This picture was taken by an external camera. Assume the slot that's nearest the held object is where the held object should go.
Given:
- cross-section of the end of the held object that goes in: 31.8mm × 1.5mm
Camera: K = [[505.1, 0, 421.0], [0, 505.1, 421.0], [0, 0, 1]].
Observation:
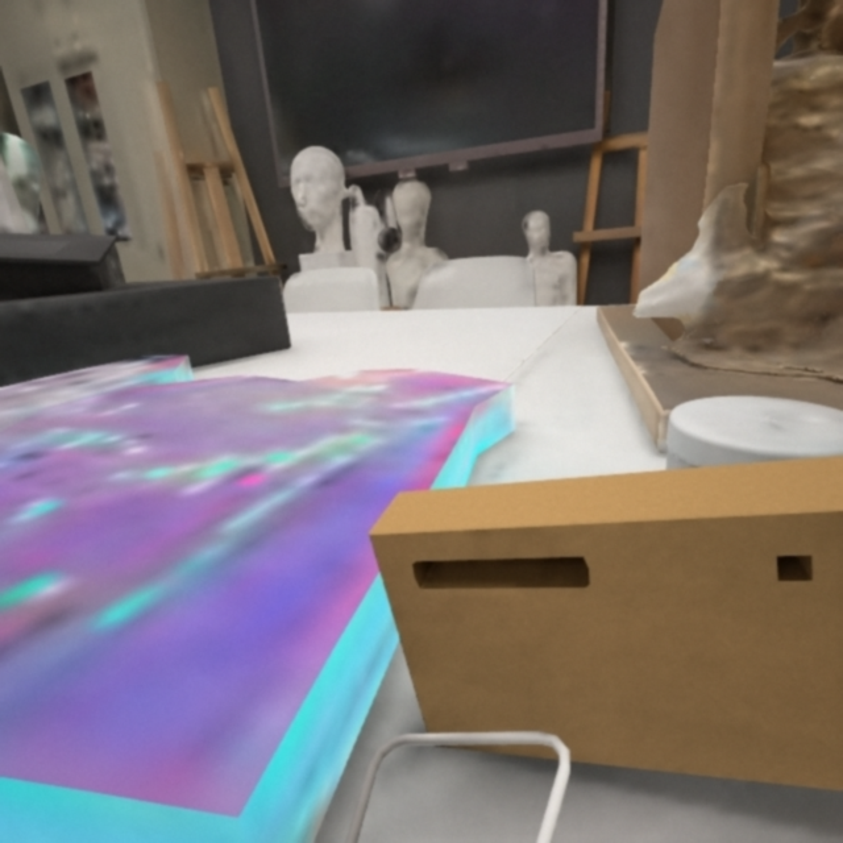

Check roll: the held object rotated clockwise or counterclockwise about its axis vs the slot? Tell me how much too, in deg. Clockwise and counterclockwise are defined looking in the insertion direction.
9 degrees counterclockwise

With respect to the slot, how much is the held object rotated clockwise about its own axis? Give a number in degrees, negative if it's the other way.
-9

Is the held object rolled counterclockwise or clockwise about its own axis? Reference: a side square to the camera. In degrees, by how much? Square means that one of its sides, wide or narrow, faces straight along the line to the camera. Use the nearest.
32 degrees counterclockwise

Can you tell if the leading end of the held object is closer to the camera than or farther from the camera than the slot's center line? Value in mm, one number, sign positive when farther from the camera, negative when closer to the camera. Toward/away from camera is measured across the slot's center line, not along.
+5.0

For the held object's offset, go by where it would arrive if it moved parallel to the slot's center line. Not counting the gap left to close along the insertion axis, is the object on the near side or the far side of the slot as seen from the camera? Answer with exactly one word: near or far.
far

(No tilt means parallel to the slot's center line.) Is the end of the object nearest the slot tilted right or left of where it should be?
right

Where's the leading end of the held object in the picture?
(470, 734)

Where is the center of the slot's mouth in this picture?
(496, 573)

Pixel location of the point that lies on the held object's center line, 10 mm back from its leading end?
(452, 796)

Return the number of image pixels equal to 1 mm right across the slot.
4.9

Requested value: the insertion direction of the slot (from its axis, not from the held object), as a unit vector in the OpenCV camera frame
[0.30, -0.33, 0.90]

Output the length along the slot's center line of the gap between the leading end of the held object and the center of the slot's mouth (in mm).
33.0

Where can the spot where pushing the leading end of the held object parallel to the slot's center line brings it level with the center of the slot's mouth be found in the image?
(503, 596)
